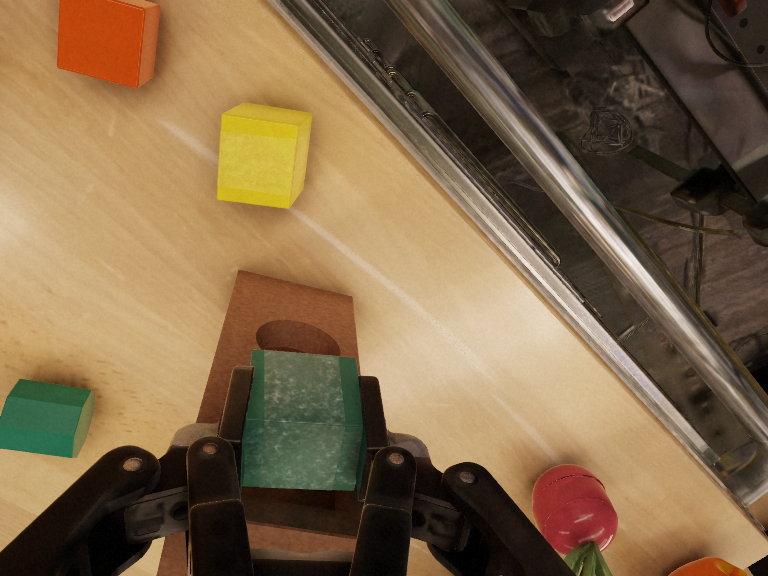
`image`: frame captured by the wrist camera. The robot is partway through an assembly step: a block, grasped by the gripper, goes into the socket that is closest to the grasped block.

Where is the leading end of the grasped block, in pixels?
[296, 448]
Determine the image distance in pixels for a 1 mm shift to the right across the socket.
2.9
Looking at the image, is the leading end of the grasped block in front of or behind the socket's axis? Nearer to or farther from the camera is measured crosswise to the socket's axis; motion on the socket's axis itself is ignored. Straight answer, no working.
in front
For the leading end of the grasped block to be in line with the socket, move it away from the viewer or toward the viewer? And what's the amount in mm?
away, 2.1 mm
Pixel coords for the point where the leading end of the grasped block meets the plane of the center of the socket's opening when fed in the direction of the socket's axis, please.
[292, 461]
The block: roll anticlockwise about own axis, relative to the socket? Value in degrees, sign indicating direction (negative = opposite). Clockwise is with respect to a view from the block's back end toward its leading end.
+2
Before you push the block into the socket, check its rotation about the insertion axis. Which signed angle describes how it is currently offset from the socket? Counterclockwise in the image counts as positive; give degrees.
+2°
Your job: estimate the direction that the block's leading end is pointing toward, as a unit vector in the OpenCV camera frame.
[-0.18, 0.90, 0.41]
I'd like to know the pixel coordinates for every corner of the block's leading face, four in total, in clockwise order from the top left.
[246, 409], [345, 416], [354, 492], [236, 487]
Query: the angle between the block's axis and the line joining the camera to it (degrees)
50°
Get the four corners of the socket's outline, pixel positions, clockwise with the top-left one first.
[242, 408], [344, 427], [349, 512], [227, 493]
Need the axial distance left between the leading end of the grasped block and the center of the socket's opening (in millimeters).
6.0 mm
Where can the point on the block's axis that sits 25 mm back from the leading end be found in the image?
[305, 388]
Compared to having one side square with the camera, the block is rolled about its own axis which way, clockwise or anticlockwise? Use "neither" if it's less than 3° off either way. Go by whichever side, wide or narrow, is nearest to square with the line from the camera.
anticlockwise
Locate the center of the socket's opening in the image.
[292, 456]
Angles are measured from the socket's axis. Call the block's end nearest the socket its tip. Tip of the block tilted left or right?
Right
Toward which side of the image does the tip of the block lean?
Right
